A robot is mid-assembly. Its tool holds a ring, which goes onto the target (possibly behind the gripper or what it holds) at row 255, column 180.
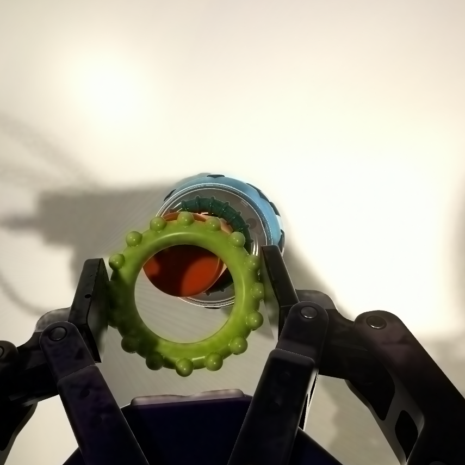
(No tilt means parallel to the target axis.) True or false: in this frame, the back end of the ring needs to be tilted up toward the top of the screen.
False
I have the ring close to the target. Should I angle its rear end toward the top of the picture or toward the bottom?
Bottom
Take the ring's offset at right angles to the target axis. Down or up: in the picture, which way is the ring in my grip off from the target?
down
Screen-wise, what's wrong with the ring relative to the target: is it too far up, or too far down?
It's too far down on the screen.
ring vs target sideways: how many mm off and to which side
5 mm, right
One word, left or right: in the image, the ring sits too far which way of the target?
right
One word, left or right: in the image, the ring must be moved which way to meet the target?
left
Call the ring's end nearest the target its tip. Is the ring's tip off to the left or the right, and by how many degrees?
The left, 10°
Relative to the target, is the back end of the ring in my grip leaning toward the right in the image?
Yes
